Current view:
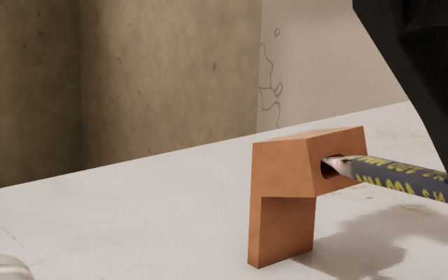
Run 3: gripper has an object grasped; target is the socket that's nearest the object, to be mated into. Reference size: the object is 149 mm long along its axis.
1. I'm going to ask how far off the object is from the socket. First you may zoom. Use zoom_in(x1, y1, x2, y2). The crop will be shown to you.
zoom_in(270, 70, 430, 230)
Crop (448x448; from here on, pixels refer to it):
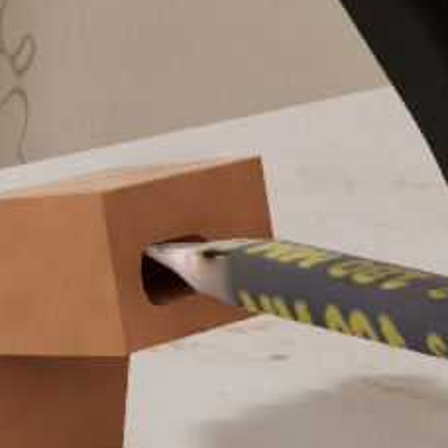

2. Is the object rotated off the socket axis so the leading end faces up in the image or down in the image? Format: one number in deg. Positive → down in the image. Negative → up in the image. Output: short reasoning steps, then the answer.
Leading end at (157, 249)
30 mm back along its center line: (326, 289)
If it were straight, that would be at (323, 241)
The difference has a component of 47.9 px down in the image
At about 7.79 px/mm, that's 47.9 / 7.79 = 6.1 mm
Its rear end leans asin(6.1 / 30) = 12° that way, so its leading end points up in the image
=> -12

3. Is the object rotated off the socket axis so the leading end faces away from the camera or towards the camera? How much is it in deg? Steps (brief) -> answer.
If it were straight, the object would be seen about 45° from end-on
It's seen about 47° from end-on
Its rear end leans 47 - 45 = 2° away from the camera, so its leading end points towards the camera
=> towards, 2 degrees

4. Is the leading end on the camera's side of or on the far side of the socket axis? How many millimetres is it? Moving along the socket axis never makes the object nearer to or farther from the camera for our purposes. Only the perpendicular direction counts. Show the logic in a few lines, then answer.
Leading end at (157, 249), socket at (178, 270)
Gap along the axis ≈ 4.1 mm
Pushed straight in, it lands at (136, 250)
Its miss has a component of 40.3 px towards the camera
Scale that way ≈ 5.06 px/mm
Offset = 40.3 / 5.06 = 8.0 mm
=> camera's side, 8.0 mm

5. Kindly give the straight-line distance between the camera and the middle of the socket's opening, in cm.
30.1 cm

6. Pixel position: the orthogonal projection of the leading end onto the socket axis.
(198, 269)
